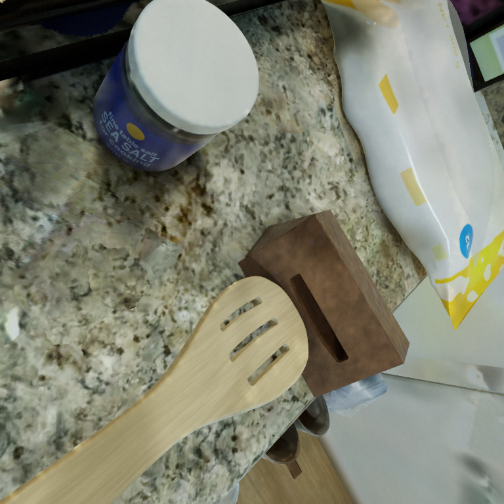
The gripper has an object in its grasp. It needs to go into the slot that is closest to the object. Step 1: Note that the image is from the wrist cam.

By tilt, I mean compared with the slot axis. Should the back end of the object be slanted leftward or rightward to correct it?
It should be slanted rightward.
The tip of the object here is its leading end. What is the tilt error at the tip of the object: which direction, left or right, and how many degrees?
Right, 2°
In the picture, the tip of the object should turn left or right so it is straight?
left
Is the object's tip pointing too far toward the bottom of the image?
No
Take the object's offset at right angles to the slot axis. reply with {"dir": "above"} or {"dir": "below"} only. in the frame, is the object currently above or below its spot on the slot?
{"dir": "above"}
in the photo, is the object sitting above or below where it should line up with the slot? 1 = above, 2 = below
1
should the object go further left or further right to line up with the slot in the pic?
further right
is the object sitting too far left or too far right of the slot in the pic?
too far left
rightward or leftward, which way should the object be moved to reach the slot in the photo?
rightward
